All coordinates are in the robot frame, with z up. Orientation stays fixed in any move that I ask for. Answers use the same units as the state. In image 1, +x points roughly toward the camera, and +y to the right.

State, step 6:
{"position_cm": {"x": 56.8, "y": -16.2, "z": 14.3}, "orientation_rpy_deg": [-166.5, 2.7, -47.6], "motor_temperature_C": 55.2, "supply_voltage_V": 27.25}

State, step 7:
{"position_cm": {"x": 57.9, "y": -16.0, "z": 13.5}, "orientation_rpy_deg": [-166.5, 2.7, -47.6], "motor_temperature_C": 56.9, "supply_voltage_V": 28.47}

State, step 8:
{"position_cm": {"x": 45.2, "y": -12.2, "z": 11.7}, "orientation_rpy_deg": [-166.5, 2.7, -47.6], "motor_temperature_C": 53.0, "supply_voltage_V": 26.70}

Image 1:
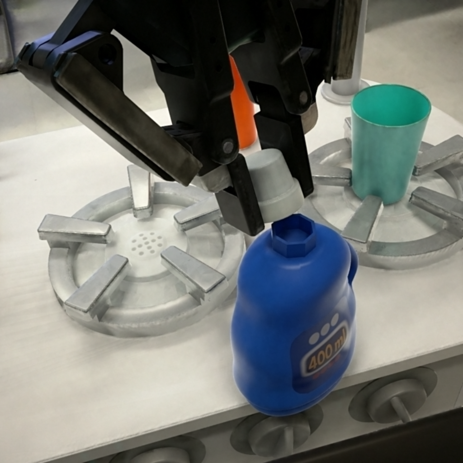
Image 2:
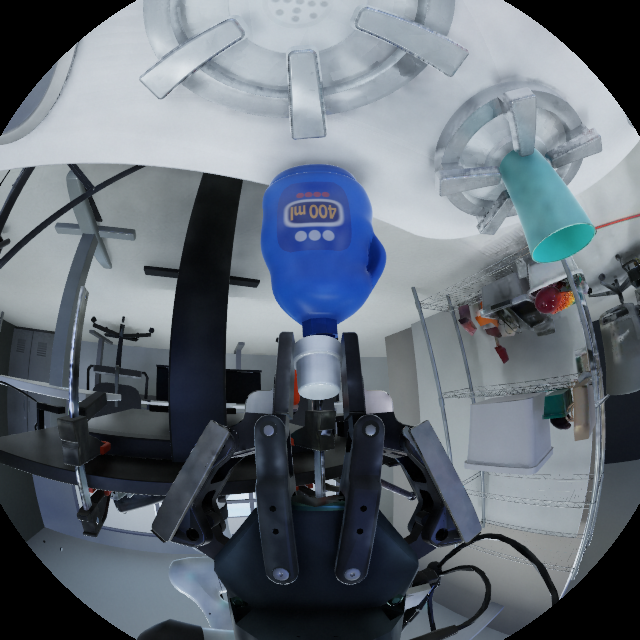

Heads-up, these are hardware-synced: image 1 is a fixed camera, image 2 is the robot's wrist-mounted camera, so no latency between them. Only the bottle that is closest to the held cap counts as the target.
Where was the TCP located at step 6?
{"x": 56.8, "y": -16.2, "z": 14.3}
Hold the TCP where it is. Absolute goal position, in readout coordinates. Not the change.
{"x": 45.2, "y": -12.2, "z": 11.7}
